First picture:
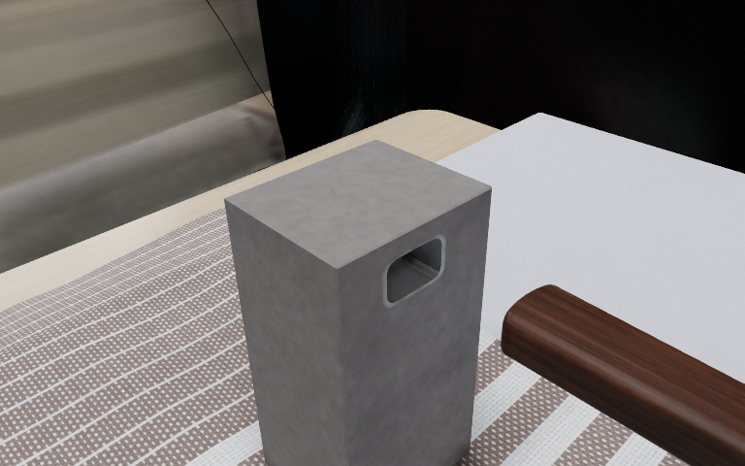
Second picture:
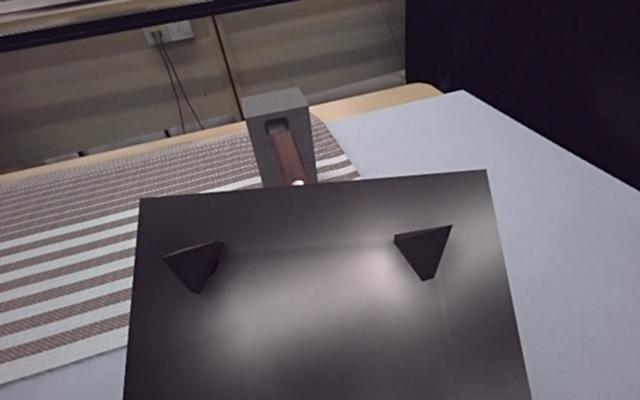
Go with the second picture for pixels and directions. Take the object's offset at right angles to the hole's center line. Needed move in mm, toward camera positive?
-4 mm
